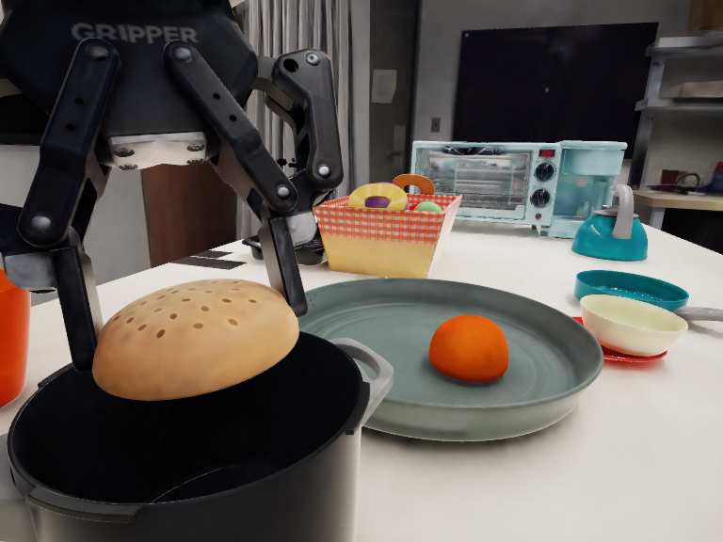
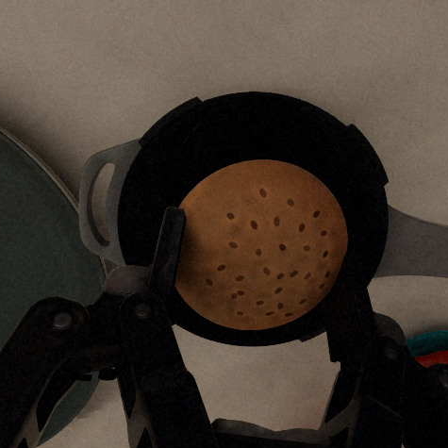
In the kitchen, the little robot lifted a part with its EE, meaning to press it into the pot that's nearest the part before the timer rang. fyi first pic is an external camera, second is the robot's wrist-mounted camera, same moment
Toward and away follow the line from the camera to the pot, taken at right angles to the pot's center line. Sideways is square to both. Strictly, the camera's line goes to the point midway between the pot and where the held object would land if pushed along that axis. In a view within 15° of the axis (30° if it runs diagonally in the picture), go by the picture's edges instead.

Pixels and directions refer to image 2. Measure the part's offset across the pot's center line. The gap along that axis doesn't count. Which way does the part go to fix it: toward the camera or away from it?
Away from the camera, 0.9 mm.
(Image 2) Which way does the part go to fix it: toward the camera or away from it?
Away from the camera, 0.9 mm.
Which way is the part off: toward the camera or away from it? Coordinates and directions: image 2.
Toward the camera, 0.9 mm.
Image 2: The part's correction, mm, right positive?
-0.8 mm
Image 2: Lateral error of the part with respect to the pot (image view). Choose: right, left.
Right
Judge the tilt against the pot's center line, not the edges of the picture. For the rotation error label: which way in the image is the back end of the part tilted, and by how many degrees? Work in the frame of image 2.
Right, 4°
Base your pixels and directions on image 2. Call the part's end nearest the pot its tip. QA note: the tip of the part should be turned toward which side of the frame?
Right
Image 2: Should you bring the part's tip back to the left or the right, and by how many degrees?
The right, 4°
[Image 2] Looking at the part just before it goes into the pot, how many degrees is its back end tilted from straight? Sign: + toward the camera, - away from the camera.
-3°
